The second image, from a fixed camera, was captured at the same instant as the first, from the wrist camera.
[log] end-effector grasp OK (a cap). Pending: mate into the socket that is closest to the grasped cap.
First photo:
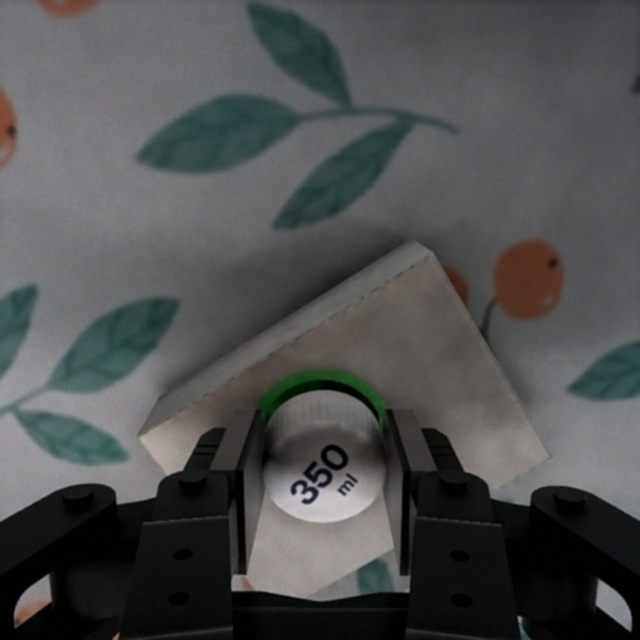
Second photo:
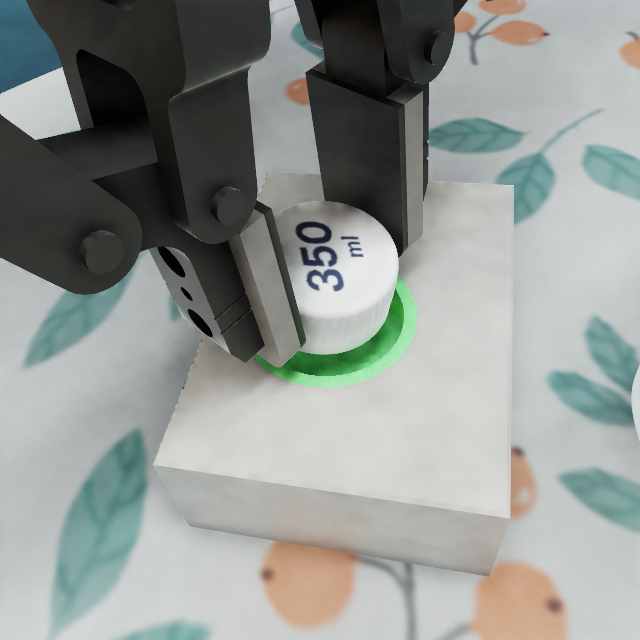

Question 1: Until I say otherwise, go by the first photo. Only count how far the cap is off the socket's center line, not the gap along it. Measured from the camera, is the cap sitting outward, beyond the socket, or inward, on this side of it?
Inward
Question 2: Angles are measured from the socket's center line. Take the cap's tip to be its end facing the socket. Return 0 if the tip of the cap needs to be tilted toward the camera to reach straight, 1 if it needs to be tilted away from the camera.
1
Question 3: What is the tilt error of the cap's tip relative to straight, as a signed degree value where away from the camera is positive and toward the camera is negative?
-11°
